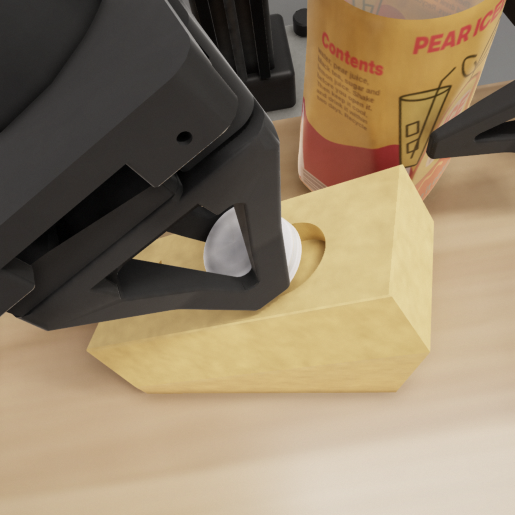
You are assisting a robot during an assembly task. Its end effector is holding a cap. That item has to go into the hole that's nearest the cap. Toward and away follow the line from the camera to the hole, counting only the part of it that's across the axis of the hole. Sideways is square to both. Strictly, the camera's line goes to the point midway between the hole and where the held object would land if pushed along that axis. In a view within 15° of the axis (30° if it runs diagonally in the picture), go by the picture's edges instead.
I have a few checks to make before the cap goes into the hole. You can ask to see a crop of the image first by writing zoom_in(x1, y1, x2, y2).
zoom_in(210, 190, 390, 370)
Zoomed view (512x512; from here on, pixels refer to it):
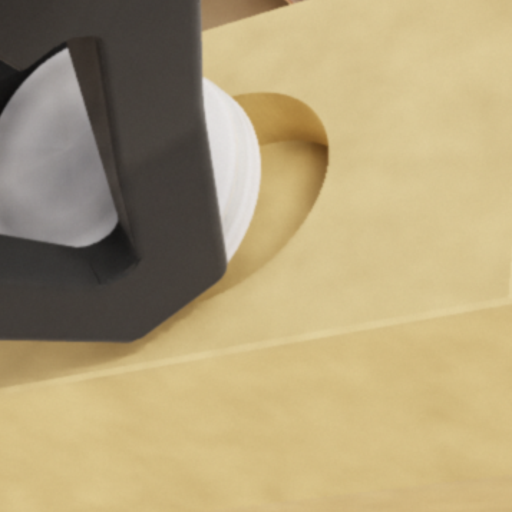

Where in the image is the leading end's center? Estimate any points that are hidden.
(156, 198)

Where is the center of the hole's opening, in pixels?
(205, 197)

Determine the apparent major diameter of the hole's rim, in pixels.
277

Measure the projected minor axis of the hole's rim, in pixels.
167

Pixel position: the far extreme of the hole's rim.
(153, 138)

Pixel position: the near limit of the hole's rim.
(264, 265)

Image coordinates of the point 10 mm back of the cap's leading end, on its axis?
(102, 168)

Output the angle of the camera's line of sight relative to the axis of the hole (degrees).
53

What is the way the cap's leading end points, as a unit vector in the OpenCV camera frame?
[0.61, 0.34, 0.71]

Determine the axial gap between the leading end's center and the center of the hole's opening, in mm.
7

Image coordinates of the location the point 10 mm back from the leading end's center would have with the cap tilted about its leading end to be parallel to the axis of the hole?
(110, 144)

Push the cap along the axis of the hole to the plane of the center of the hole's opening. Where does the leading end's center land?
(186, 234)

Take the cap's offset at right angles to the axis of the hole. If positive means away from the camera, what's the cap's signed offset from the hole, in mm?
-3 mm

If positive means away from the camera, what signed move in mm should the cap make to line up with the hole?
+3 mm

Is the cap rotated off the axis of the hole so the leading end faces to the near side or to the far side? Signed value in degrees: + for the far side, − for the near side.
12

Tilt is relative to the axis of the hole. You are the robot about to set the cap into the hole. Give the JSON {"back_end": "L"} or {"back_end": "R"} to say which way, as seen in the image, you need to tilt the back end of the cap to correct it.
{"back_end": "R"}
